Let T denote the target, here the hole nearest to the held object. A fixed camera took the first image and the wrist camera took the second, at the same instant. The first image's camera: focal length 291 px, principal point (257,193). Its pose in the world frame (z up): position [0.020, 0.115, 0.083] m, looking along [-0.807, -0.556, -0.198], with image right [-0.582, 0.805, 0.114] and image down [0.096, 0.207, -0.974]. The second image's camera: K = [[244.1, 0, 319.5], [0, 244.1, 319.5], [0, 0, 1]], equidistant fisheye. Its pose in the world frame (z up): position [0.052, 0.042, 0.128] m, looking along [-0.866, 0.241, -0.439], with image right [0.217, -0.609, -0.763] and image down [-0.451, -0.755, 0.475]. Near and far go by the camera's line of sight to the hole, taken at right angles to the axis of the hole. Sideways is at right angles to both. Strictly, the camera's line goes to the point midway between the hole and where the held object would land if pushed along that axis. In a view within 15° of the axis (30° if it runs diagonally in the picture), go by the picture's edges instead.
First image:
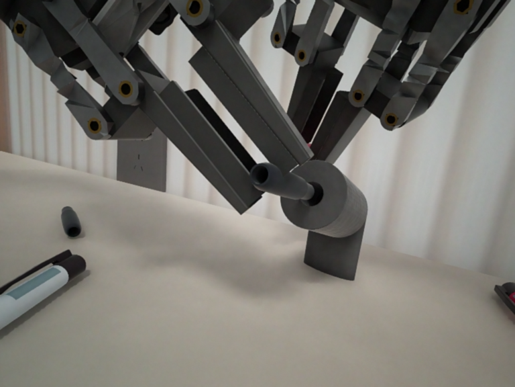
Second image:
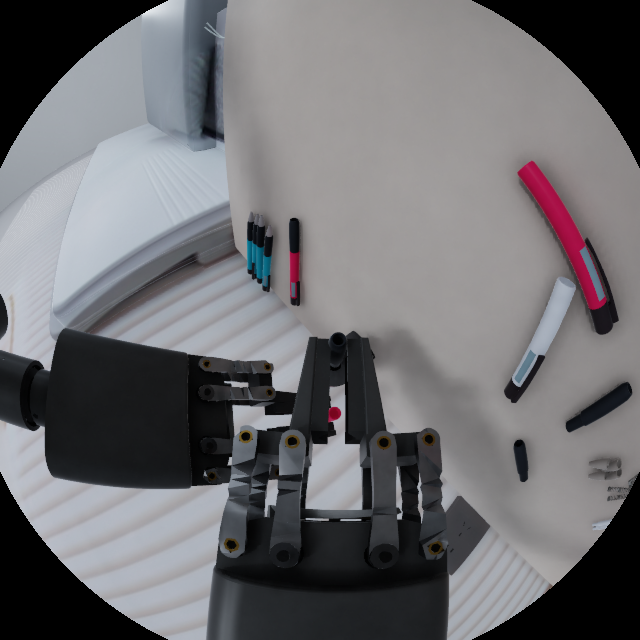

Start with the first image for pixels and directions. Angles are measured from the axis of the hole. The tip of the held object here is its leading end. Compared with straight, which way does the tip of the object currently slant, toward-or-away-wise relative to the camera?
Away from the camera
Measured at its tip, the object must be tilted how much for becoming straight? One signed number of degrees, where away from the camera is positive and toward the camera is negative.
-6°
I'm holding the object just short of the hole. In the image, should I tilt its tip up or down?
Down
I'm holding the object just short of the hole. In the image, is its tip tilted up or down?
Up
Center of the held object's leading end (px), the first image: (306,191)
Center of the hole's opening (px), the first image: (311,193)
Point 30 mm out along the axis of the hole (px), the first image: (285,179)
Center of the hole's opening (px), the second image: (334,362)
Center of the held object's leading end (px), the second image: (334,362)
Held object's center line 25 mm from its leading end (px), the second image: (336,352)
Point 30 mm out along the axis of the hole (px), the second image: (335,356)
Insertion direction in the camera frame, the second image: [0.03, 0.28, 0.96]
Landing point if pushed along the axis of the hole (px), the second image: (334,362)
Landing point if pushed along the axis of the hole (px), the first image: (310,193)
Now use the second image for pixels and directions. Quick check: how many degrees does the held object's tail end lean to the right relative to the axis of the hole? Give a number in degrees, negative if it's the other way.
0
